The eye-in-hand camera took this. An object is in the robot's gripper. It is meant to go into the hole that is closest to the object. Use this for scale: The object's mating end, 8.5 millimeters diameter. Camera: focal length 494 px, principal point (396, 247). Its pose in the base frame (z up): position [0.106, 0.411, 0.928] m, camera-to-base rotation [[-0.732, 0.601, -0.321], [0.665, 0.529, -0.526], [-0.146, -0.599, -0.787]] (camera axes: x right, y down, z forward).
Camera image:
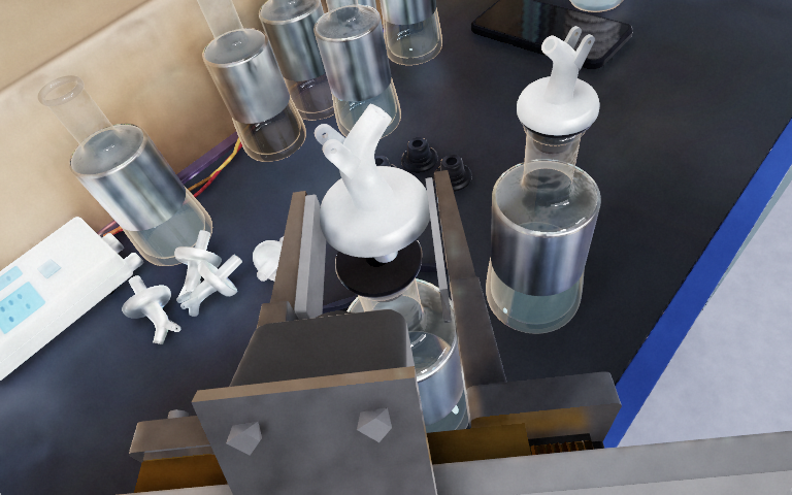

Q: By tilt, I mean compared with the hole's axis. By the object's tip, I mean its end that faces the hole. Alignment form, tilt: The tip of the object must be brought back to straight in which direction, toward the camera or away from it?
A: The tip must be brought back 4° away from the camera.
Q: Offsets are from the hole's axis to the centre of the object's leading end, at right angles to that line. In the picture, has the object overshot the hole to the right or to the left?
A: It has overshot to the right.
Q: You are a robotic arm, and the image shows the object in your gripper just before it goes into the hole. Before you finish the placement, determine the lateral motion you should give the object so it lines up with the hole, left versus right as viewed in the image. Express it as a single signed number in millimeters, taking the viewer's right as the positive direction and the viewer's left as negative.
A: -3 mm
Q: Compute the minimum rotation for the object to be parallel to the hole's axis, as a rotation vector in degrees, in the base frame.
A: [-3, 2, 0]
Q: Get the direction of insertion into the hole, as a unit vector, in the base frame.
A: [0.00, 0.00, -1.00]
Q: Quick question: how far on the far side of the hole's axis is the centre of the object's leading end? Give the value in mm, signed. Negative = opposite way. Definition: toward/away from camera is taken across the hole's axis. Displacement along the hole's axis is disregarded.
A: -10
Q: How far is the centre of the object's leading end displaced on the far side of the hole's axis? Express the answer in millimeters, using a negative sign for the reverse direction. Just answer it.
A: -10
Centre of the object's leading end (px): (385, 253)
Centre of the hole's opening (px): (377, 256)
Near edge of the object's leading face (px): (388, 262)
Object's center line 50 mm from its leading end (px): (354, 134)
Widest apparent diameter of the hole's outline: 25 px
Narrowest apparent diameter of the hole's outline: 20 px
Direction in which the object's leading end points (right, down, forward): [0.15, 0.65, 0.74]
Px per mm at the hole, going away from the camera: 2.1
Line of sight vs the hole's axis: 38°
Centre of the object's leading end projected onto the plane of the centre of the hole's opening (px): (391, 275)
